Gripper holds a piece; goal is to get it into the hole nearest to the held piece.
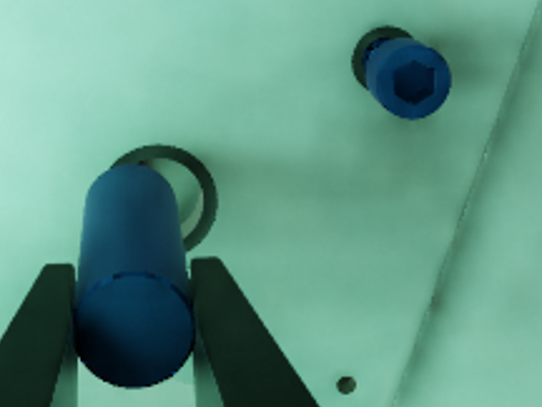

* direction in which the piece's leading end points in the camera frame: [-0.01, -0.16, 0.99]
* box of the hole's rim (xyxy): [111, 158, 203, 247]
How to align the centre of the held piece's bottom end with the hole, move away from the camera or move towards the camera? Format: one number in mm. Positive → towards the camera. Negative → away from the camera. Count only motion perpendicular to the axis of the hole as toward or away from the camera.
-4
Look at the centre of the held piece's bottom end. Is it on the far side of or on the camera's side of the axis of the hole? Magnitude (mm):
4 mm to the camera's side
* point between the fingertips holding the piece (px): [122, 286]
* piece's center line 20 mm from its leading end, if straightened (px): [134, 249]
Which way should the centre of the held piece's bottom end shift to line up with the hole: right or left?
right
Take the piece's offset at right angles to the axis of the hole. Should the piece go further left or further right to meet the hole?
right
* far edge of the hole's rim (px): [162, 247]
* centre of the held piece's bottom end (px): [130, 208]
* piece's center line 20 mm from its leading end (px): [131, 250]
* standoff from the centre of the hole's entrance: 12 mm
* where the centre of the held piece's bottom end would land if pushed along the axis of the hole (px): [129, 187]
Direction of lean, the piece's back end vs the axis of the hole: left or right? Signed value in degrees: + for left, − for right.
1
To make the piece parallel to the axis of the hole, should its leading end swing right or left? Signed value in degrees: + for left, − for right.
1
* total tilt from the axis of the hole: 1 degree
